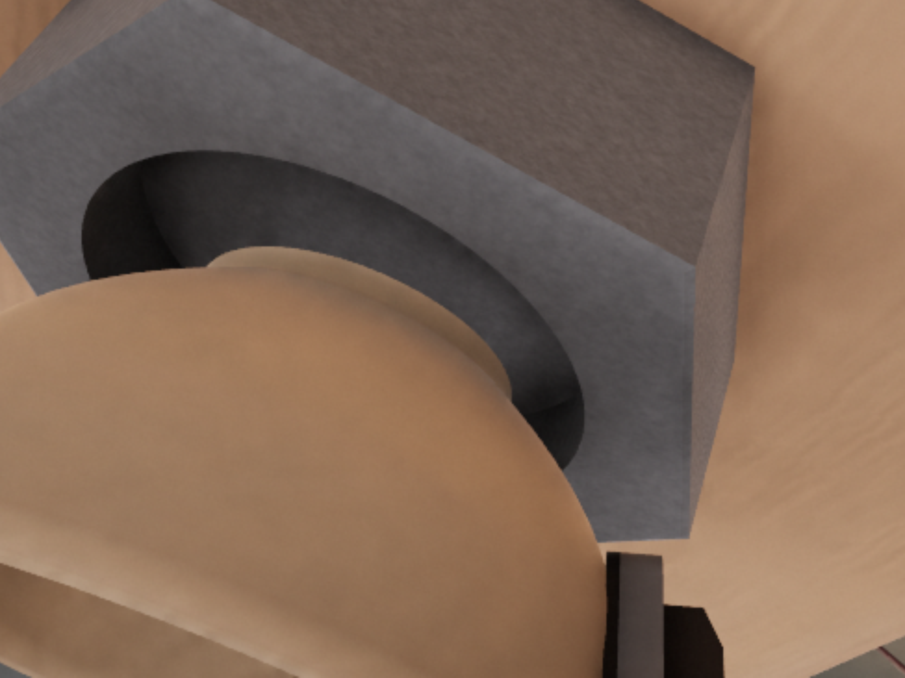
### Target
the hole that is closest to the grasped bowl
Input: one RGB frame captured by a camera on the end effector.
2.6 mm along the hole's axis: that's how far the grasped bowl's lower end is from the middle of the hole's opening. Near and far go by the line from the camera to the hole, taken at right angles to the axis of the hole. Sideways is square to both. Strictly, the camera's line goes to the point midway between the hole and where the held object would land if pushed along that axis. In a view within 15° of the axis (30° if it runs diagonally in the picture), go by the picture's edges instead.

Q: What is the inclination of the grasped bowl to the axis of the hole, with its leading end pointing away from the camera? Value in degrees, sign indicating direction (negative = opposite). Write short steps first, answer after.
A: Leading end at x=353, y=349
30 mm back along its center line: x=270, y=536
If it were straight, that would be at x=264, y=526
The difference has a component of 7.7 px away from the camera
At about 2.76 px/mm, that's 7.7 / 2.76 = 2.8 mm
Its rear end leans asin(2.8 / 30) = 5° that way, so its leading end points toward the camera
=> -5

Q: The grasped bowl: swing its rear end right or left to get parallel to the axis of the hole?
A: left

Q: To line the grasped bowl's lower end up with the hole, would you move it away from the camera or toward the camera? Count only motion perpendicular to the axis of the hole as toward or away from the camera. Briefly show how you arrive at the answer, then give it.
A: Leading end at x=353, y=349, hole at x=326, y=353
Gap along the axis ≈ 2.6 mm
Pushed straight in, it lands at x=360, y=336
Its miss has a component of 31.0 px toward the camera
Scale that way ≈ 3.4 px/mm
Offset = 31.0 / 3.4 = 9.1 mm
=> away

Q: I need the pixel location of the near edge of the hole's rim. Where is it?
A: x=400, y=204

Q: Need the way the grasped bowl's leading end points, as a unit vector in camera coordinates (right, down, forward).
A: [0.32, -0.82, 0.48]

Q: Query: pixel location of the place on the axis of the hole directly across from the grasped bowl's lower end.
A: x=319, y=366
